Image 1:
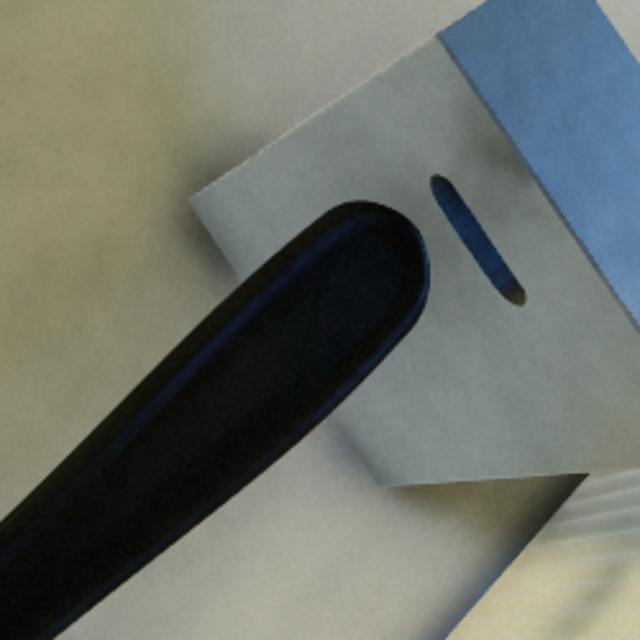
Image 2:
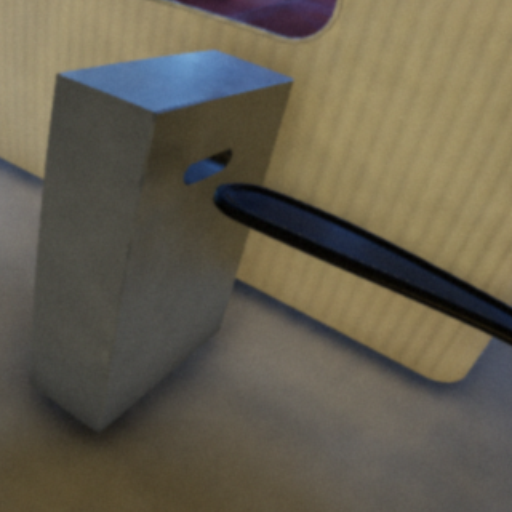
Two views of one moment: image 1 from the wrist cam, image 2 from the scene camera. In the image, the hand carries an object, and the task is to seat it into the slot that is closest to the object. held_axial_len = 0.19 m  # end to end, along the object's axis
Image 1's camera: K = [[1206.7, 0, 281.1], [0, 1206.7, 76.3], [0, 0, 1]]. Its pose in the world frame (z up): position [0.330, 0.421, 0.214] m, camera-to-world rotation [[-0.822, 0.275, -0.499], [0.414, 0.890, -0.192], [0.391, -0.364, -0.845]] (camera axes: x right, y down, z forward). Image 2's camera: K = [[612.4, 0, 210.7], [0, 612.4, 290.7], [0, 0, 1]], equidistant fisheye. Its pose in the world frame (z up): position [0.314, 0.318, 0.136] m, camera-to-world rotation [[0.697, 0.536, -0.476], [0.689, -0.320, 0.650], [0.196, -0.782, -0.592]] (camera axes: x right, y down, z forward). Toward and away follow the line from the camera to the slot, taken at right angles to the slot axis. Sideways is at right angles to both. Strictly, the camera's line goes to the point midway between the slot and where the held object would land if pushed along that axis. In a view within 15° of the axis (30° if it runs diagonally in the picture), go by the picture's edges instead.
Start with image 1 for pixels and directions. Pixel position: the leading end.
[412, 228]

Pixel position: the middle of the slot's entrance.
[476, 241]

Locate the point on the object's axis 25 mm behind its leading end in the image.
[288, 342]

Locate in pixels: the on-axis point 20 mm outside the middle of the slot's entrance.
[380, 321]

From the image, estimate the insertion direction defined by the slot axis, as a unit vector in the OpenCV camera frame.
[0.72, -0.46, 0.53]

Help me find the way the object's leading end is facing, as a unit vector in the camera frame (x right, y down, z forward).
[0.68, -0.51, 0.52]

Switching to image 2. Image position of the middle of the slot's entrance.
[208, 167]

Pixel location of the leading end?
[218, 189]

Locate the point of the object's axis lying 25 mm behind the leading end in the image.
[318, 236]

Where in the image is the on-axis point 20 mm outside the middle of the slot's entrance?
[282, 201]

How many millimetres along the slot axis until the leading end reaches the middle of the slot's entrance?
7 mm

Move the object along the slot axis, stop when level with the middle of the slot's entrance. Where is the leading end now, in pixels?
[192, 177]

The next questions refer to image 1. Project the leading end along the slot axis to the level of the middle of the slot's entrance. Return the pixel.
[445, 202]

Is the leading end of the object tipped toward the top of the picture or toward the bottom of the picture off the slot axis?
Up

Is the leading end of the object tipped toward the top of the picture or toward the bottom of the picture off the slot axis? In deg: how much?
3° up
